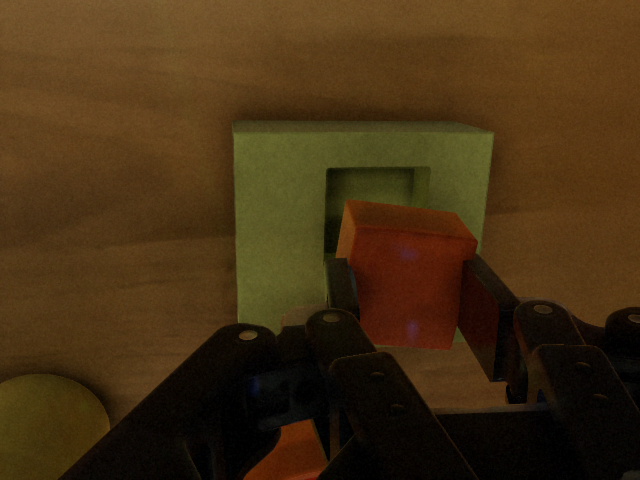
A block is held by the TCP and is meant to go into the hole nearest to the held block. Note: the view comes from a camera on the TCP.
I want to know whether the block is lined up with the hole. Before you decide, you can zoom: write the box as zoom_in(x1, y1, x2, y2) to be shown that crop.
zoom_in(270, 120, 490, 340)
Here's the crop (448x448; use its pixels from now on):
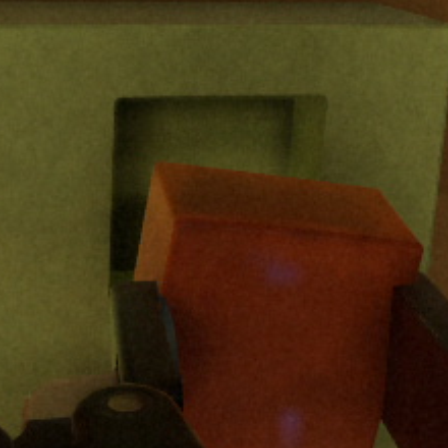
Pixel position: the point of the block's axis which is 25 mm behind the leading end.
[274, 341]
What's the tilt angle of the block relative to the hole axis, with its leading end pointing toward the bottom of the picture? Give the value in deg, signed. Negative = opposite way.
-2
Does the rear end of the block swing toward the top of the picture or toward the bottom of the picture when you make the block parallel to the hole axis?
Up
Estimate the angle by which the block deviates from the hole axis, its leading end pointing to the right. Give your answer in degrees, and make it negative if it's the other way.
7
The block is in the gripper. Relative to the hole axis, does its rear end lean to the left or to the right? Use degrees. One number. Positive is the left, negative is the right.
7
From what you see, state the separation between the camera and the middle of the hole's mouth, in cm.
20.0 cm
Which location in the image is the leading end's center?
[246, 277]
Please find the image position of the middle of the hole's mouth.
[216, 200]
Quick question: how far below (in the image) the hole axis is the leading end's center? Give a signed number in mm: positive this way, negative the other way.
9
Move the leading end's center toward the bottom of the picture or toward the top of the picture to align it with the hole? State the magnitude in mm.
Up, 9 mm
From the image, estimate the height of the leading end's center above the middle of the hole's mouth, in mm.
17 mm
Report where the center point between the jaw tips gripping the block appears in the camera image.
[263, 332]
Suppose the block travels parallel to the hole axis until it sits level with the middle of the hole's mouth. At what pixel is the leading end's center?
[220, 246]
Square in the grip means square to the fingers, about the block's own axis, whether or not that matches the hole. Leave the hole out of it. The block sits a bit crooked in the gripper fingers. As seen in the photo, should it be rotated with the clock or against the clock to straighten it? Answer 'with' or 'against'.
against
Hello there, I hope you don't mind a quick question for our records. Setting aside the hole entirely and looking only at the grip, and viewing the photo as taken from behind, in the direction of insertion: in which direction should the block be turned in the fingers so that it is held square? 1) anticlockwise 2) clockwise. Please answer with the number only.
1
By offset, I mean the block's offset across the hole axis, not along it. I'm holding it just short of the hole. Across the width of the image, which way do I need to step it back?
To the left.
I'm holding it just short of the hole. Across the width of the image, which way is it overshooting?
To the right.
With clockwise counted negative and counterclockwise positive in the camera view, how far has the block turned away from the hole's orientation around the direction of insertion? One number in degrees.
-7°
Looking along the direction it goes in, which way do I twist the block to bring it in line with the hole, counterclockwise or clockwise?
Twist it 7° counterclockwise.
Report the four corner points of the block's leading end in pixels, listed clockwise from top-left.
[152, 157], [380, 187], [332, 387], [118, 363]
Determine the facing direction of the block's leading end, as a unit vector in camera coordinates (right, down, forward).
[-0.04, -0.35, 0.94]
